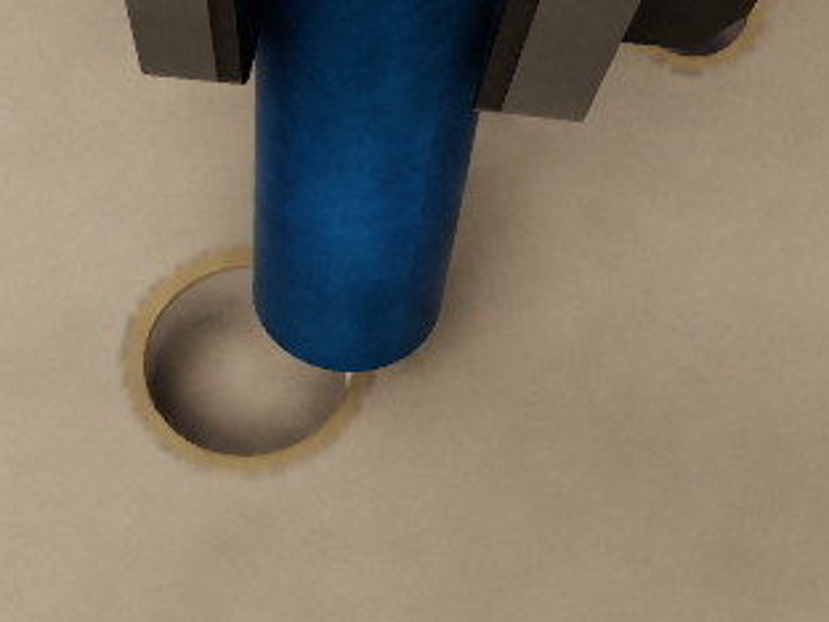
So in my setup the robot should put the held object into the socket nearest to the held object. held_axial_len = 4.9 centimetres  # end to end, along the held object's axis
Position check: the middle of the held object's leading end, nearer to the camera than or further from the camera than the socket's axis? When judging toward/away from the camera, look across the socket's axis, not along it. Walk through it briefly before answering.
Leading end at (345, 297), socket at (247, 357)
Gap along the axis ≈ 2.7 mm
Pushed straight in, it lands at (344, 311)
Its miss has a component of 47.9 px further from the camera
Scale that way ≈ 10.76 px/mm
Offset = 47.9 / 10.76 = 4.5 mm
Answer: further

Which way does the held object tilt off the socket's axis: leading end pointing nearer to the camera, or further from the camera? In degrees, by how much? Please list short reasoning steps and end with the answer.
Leading end at (345, 297)
30 mm back along its center line: (374, 42)
If it were straight, that would be at (371, 91)
The difference has a component of 51.6 px further from the camera
At about 13.35 px/mm, that's 51.6 / 13.35 = 3.9 mm
Its rear end leans asin(3.9 / 30) = 7° that way, so its leading end points nearer to the camera
Answer: nearer, 7 deg

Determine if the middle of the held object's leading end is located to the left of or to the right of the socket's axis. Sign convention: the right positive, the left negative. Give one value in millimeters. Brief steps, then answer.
Leading end at (345, 297), socket at (247, 357)
Gap along the axis ≈ 2.7 mm
Pushed straight in, it lands at (344, 311)
Its miss has a component of 93.1 px to the right
Scale that way ≈ 11.69 px/mm
Offset = 93.1 / 11.69 = 8.0 mm
Answer: 8.0

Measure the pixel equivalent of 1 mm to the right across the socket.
11.6

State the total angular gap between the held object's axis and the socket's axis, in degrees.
7 deg
